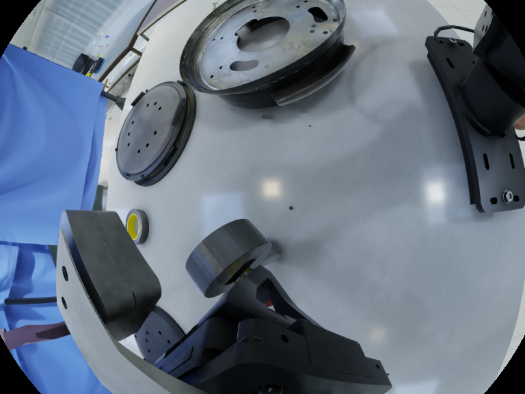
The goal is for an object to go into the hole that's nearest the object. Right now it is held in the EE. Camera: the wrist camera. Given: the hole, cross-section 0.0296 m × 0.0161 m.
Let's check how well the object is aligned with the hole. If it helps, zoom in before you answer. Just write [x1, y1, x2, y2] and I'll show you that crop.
[190, 220, 290, 320]
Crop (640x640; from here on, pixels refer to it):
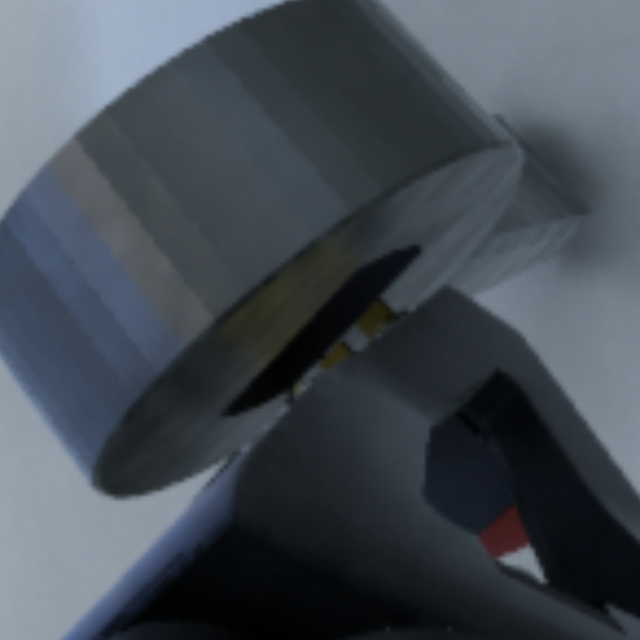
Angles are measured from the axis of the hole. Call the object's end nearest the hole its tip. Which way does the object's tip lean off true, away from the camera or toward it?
Toward
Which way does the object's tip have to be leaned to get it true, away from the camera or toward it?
Away
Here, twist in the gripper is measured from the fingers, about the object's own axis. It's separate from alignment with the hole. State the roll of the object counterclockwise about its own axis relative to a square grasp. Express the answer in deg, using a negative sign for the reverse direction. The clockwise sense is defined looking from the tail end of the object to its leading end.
+8
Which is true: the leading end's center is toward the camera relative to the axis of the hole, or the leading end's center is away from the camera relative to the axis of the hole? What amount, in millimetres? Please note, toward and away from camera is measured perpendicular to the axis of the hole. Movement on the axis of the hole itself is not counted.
Unclear from this view: somewhere between 3.0 mm away and 13.0 mm away. I'd look again from closer, or from another side.
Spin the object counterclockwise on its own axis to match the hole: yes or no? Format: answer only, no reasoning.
No
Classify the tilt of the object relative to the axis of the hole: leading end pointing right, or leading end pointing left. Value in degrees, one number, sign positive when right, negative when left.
-3
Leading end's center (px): [330, 352]
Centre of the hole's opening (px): [321, 334]
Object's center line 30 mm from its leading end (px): [514, 533]
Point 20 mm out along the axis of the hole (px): [437, 466]
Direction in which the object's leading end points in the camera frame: [-0.71, -0.64, 0.30]
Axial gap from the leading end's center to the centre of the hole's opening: 1.3 mm
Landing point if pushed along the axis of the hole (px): [323, 343]
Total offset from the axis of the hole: 4.7 mm
